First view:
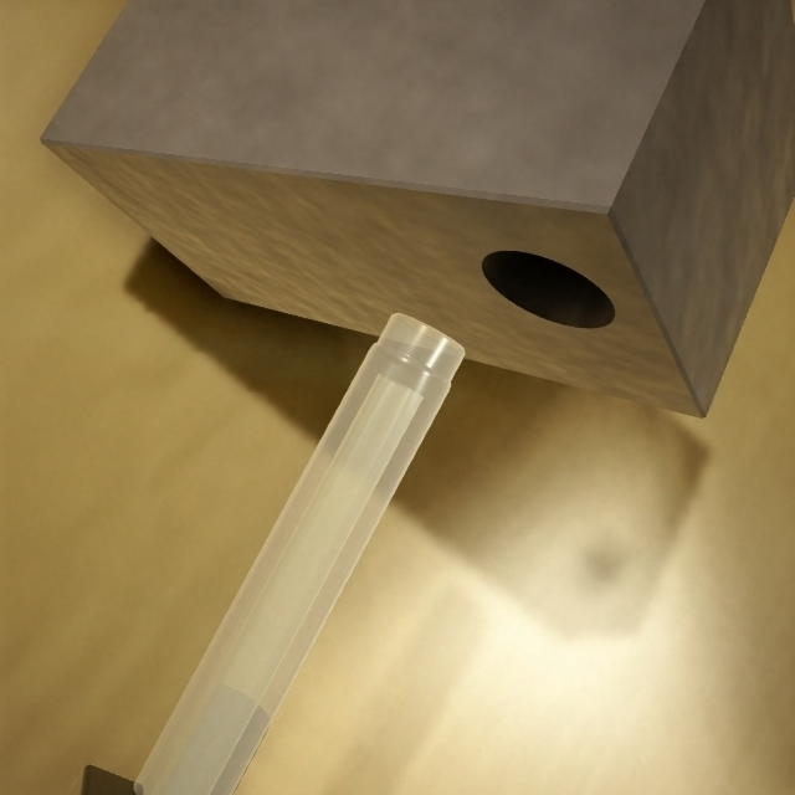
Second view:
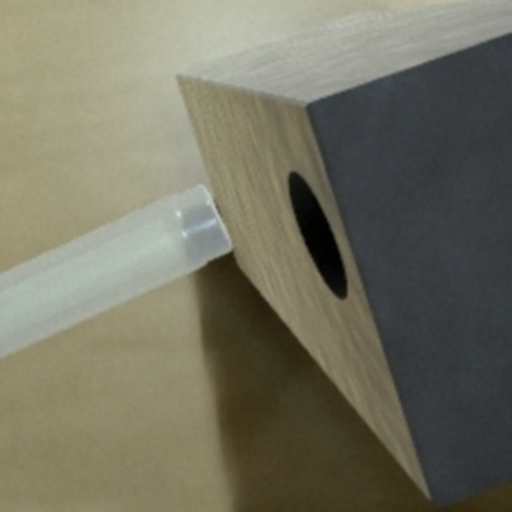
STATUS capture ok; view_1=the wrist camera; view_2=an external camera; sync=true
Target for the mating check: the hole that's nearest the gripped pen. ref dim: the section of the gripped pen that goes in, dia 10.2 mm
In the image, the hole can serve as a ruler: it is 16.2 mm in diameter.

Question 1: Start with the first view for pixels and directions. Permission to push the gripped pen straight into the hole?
Not yet. Swing the gripped pen's tail end 3° to the right and 10° nearer to the camera, pivoting on its leading end. Shift the gripped pen 10 mm to the right and 2 mm nearer to the camera. Then push it straight in.

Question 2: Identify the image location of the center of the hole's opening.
(546, 291)

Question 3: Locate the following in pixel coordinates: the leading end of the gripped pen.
(430, 331)

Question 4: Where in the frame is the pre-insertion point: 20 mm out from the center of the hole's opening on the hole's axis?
(474, 447)

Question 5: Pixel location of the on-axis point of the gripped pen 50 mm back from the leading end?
(219, 721)

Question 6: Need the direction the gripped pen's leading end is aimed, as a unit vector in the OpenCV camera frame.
[0.47, -0.88, 0.04]

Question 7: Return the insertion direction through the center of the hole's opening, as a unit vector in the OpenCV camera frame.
[0.43, -0.87, 0.22]

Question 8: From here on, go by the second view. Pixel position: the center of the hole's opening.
(316, 234)

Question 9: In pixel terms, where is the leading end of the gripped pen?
(218, 216)

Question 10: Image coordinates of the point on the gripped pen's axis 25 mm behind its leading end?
(50, 292)

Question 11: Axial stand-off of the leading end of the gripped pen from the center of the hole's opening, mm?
10 mm

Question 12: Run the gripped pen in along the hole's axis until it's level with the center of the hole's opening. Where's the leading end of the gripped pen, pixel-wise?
(284, 192)

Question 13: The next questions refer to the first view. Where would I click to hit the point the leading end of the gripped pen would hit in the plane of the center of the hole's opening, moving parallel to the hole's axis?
(464, 262)
